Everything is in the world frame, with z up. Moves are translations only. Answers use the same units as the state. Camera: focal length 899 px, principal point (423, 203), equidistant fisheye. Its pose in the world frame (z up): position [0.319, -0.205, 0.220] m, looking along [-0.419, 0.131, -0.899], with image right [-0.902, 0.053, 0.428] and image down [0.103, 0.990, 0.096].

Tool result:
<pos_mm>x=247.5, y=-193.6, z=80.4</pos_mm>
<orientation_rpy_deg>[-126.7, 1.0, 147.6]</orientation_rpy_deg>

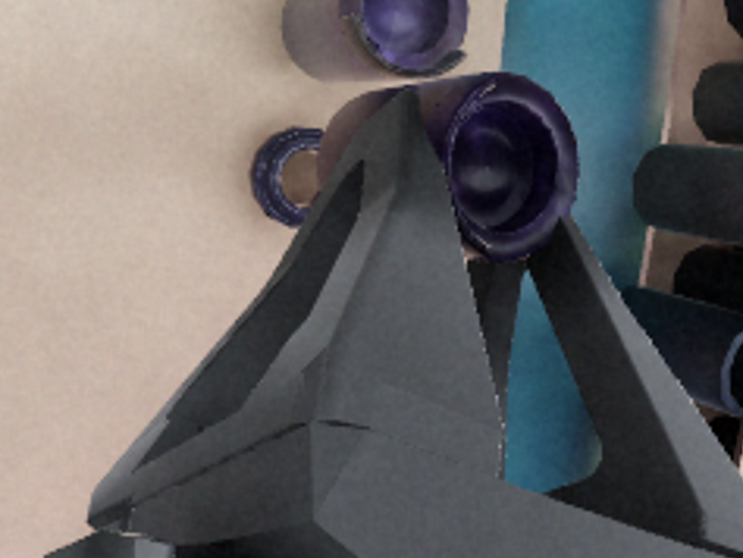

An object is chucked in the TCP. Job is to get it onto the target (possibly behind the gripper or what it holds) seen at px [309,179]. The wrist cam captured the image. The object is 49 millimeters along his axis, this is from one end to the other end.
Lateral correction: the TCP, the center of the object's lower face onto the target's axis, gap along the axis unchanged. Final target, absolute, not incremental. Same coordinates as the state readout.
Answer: x=250.5, y=-188.4, z=80.4
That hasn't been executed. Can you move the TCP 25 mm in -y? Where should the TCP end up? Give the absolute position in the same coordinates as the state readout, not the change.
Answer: x=247.5, y=-218.6, z=80.4
